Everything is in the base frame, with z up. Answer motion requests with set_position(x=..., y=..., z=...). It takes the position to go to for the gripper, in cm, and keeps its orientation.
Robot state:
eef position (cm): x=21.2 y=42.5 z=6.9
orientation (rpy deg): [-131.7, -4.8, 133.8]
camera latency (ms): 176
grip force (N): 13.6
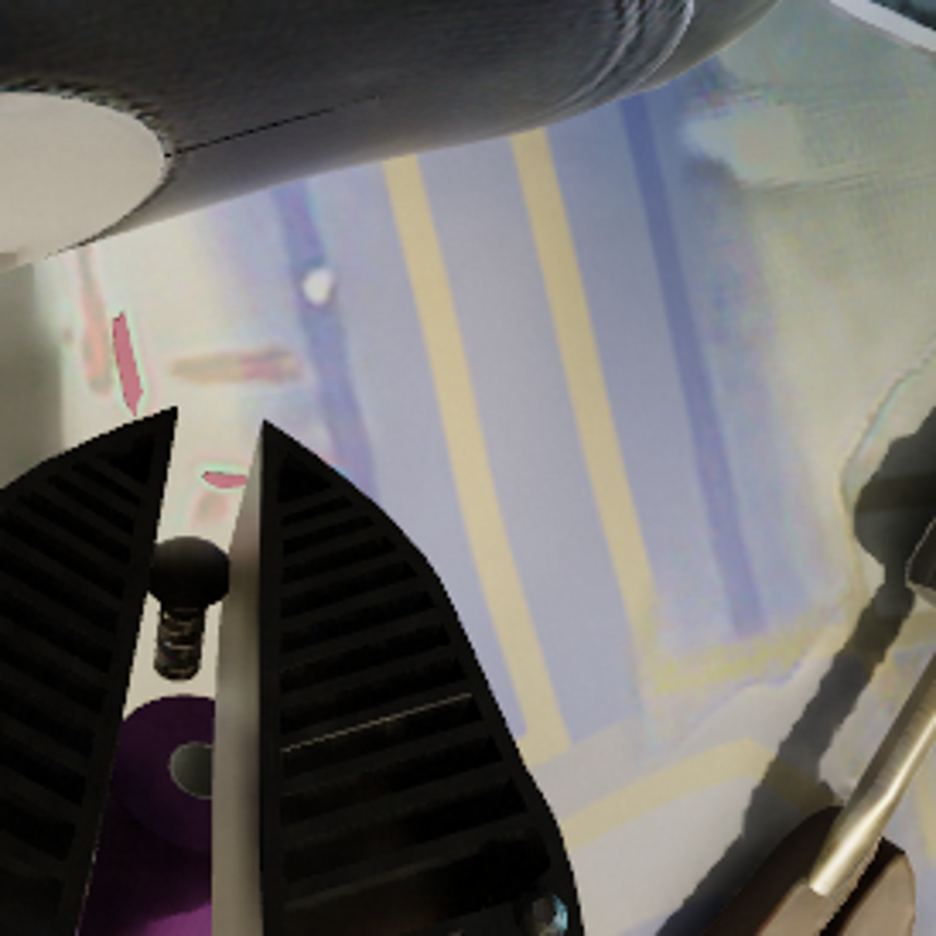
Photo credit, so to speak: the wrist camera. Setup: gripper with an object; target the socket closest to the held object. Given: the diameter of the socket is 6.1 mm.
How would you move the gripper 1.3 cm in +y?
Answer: set_position(x=21.2, y=43.8, z=6.9)
